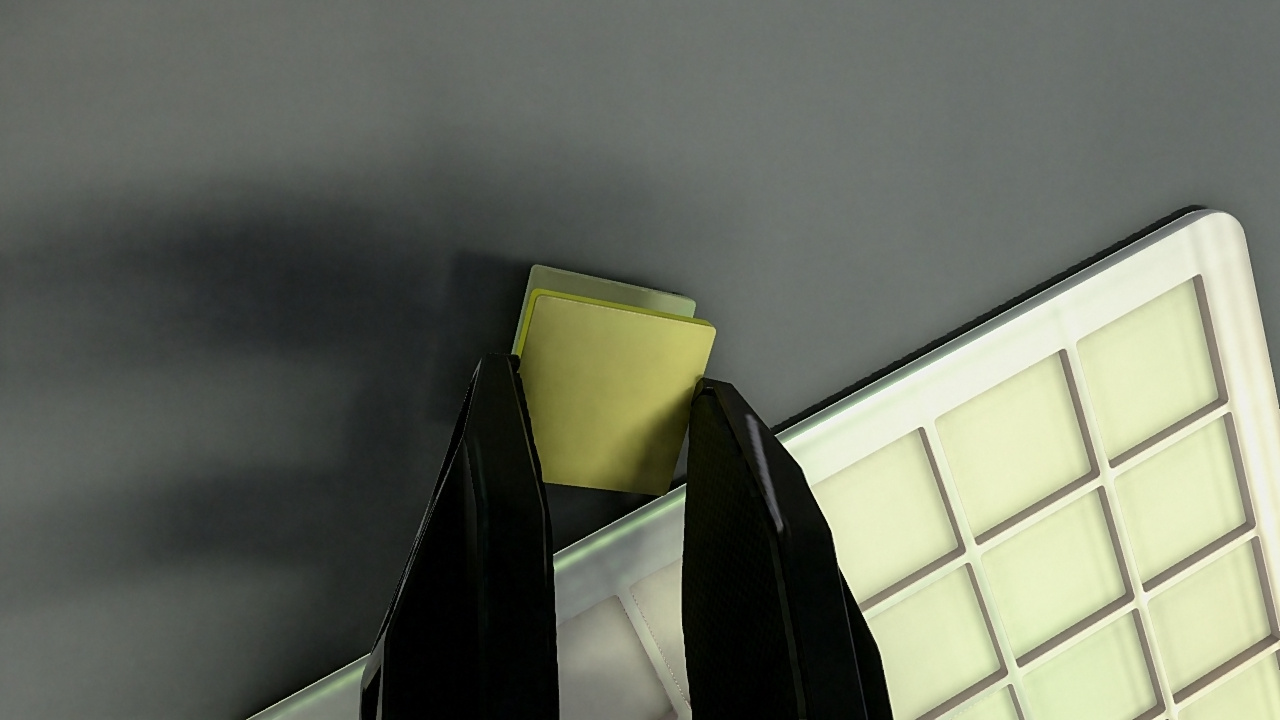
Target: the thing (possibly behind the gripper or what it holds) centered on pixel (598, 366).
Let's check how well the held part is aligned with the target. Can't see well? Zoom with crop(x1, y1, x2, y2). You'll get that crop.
crop(420, 200, 790, 570)
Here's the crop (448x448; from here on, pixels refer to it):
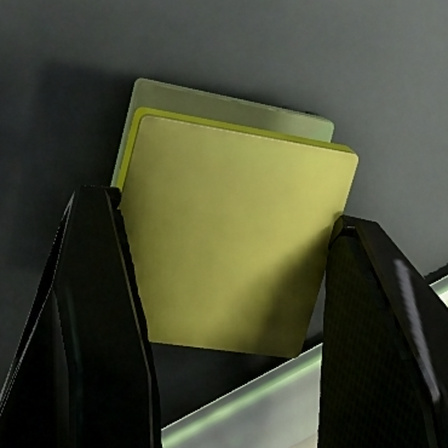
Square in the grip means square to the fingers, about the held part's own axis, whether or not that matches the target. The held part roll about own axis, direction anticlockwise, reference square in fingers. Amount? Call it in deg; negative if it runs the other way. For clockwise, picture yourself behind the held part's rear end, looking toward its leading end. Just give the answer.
0
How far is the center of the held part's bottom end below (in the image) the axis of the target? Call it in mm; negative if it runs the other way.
0
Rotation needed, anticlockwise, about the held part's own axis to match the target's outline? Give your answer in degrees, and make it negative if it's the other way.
0
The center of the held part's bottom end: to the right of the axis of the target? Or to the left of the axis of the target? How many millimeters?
3 mm left
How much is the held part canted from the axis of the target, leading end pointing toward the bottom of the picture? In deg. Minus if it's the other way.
-5
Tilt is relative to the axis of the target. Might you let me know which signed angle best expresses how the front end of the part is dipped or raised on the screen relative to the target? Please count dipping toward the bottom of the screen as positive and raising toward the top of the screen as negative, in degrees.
-5°
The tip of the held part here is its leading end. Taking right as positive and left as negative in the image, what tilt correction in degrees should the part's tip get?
2°
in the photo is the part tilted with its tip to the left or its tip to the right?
left
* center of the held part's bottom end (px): [217, 233]
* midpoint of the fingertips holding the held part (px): [226, 215]
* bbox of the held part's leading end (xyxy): [82, 105, 351, 348]
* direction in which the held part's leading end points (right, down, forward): [-0.30, -0.33, 0.89]
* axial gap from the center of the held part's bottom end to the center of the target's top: 15 mm
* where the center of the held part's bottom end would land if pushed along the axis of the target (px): [189, 200]
